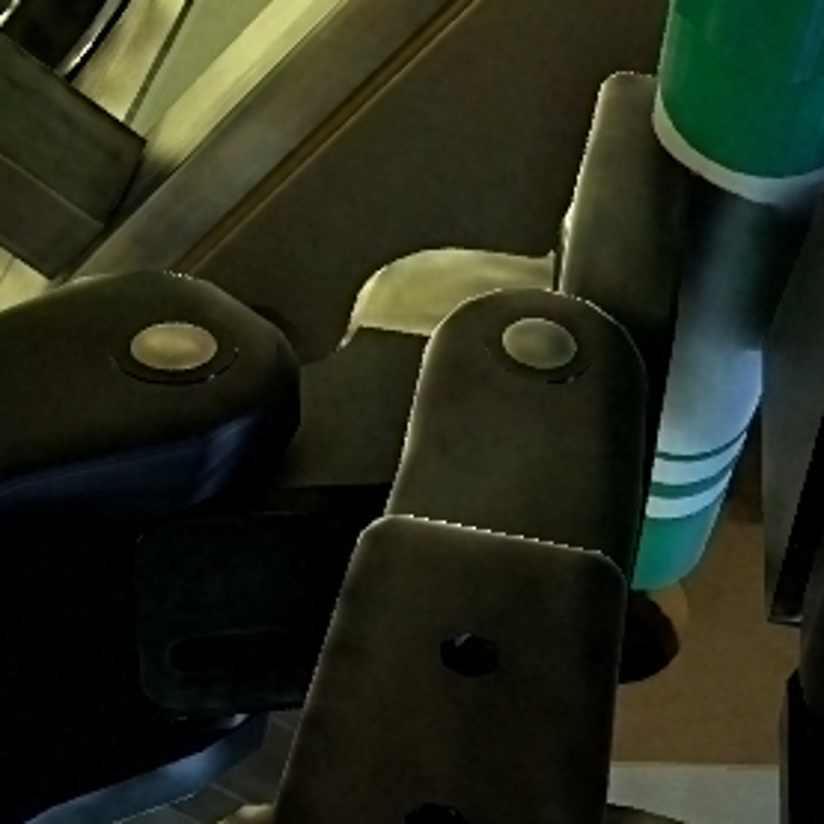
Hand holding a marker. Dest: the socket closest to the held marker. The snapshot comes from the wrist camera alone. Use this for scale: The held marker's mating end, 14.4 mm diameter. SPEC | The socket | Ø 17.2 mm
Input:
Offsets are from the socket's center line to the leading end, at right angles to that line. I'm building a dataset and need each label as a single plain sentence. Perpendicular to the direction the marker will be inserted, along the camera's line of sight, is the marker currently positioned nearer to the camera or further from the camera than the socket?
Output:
It is positioned further from the camera.
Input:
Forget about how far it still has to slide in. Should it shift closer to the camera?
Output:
Yes
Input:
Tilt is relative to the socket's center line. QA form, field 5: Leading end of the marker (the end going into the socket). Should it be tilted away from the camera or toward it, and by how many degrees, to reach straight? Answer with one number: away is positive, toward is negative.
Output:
-4°
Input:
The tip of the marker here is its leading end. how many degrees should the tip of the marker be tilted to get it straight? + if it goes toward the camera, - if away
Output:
+4°
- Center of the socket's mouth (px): (615, 613)
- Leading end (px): (641, 528)
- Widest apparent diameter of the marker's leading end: 132 px
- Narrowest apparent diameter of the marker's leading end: 122 px
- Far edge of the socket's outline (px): (633, 547)
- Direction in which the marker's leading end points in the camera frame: [-0.12, 0.39, 0.91]
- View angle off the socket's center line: 23°
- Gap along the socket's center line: 1.45 cm
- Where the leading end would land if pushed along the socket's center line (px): (626, 580)
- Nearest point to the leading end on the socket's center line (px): (628, 563)
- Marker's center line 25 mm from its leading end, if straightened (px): (670, 423)
